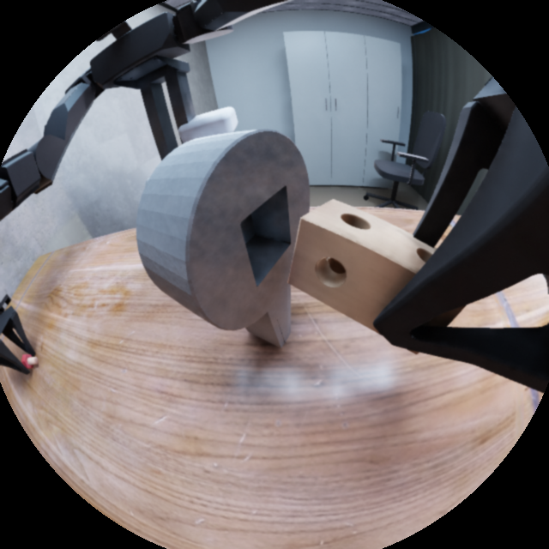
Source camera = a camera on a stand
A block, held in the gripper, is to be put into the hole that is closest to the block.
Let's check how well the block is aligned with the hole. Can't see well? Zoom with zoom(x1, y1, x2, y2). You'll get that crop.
zoom(200, 130, 460, 390)
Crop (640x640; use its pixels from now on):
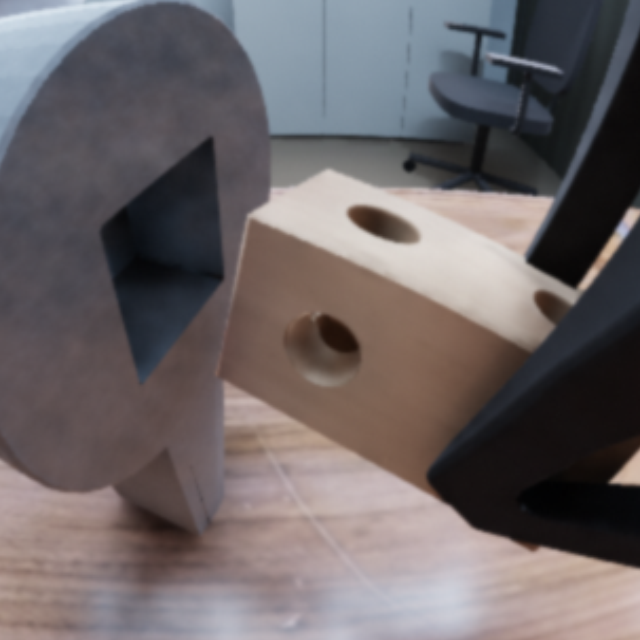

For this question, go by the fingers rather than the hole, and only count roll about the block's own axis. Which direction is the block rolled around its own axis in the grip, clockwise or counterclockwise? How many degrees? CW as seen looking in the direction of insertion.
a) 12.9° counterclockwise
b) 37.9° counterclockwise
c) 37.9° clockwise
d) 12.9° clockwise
d

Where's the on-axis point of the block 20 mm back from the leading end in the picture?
(381, 318)

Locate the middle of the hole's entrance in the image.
(176, 259)

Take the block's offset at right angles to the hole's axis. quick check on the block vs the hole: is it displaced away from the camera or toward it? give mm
away from the camera, 9 mm

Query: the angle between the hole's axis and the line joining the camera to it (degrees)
61.7

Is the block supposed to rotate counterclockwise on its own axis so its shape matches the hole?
yes

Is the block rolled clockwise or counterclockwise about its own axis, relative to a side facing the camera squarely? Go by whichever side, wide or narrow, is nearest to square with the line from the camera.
counterclockwise

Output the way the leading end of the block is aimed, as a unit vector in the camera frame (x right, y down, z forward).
[-0.81, -0.45, 0.38]

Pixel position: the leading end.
(273, 267)

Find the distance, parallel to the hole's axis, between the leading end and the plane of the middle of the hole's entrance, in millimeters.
14 mm

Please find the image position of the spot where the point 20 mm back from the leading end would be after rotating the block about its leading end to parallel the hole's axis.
(388, 300)

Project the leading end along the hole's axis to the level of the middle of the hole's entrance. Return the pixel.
(202, 248)

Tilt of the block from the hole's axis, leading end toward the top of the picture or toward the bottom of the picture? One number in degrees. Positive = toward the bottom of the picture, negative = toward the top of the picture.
-8.9

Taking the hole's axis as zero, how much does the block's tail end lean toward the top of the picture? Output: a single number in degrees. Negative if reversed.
-8.9
